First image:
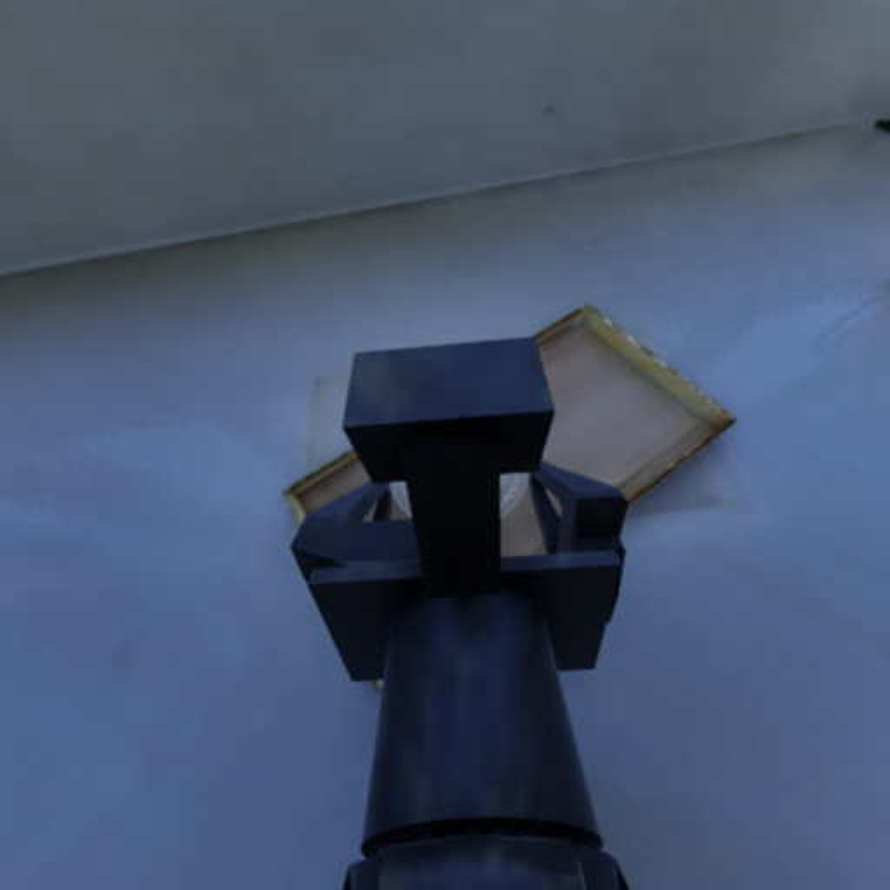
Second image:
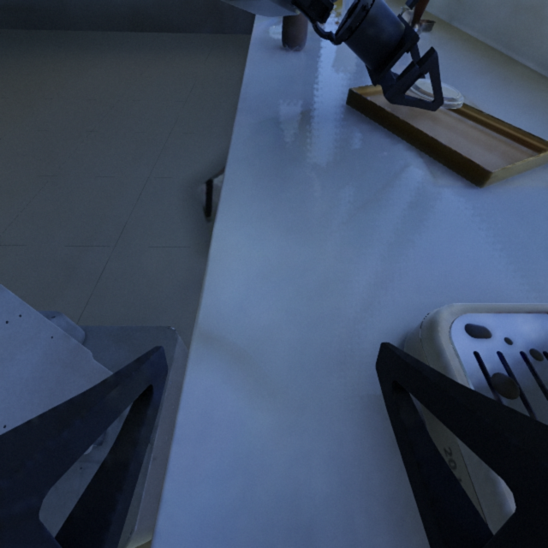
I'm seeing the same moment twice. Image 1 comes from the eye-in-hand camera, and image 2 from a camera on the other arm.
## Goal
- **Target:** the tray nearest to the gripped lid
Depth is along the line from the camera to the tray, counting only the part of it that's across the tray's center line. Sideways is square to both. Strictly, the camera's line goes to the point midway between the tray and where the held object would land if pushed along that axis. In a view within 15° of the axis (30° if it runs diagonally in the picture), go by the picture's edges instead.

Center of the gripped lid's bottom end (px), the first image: [457, 464]
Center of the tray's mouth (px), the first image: [508, 455]
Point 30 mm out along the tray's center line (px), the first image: [512, 435]
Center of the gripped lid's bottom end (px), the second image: [433, 95]
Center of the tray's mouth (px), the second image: [440, 114]
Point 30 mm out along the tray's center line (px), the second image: [451, 92]
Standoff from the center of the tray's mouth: 13.4 mm
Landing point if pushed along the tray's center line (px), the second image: [429, 105]
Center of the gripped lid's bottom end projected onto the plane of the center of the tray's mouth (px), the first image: [458, 471]

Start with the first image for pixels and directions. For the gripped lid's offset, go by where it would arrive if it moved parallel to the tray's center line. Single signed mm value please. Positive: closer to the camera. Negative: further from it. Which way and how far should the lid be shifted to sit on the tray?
-13.1

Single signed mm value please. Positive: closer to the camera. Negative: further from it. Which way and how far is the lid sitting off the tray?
13.1

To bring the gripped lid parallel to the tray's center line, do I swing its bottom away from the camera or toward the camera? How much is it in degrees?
Away, 6°

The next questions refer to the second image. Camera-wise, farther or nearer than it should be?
Farther
